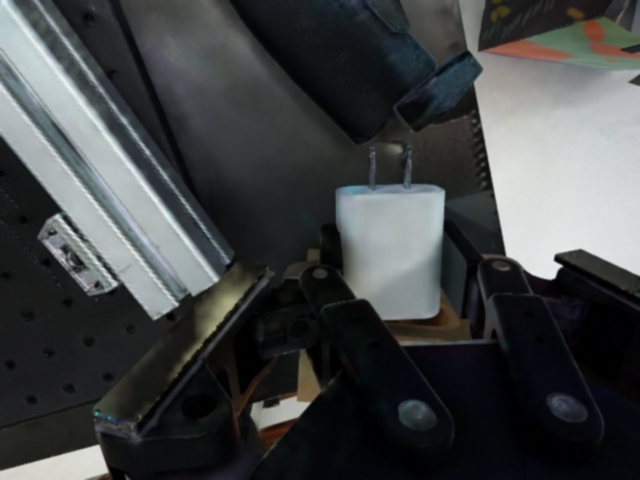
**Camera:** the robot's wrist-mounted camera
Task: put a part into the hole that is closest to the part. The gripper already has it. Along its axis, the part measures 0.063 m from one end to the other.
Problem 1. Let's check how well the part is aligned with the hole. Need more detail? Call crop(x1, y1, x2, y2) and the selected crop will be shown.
crop(250, 50, 550, 350)
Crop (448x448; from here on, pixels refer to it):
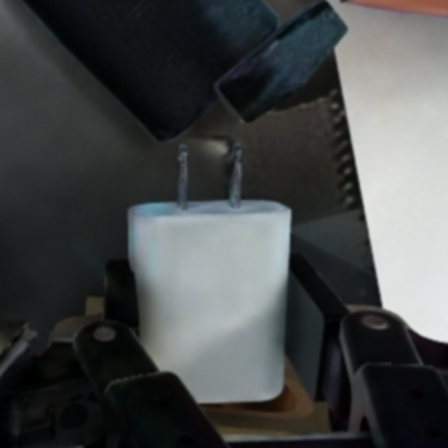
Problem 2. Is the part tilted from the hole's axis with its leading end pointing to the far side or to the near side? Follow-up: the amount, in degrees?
Near side, 0.5°
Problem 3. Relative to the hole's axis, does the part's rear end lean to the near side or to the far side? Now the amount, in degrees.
Far side, 0.5°
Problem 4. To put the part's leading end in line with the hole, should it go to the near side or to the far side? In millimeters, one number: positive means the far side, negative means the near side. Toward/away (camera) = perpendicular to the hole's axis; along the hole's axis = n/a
10.5
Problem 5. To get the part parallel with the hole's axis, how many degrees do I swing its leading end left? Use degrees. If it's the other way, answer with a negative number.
7.9
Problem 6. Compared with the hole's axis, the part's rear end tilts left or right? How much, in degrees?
Left, 7.9°
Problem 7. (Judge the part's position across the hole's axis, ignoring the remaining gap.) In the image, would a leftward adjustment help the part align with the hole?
No
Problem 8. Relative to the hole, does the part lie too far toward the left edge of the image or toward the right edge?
It lies too far toward the left edge.
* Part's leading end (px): [205, 385]
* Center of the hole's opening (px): [223, 388]
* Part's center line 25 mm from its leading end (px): [206, 294]
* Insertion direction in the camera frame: [-0.10, 0.95, 0.29]
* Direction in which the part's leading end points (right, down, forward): [0.03, 0.97, 0.26]
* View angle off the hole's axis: 65.3°
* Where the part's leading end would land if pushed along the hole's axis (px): [202, 400]
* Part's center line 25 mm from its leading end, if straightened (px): [220, 296]
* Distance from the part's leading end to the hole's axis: 11.6 mm
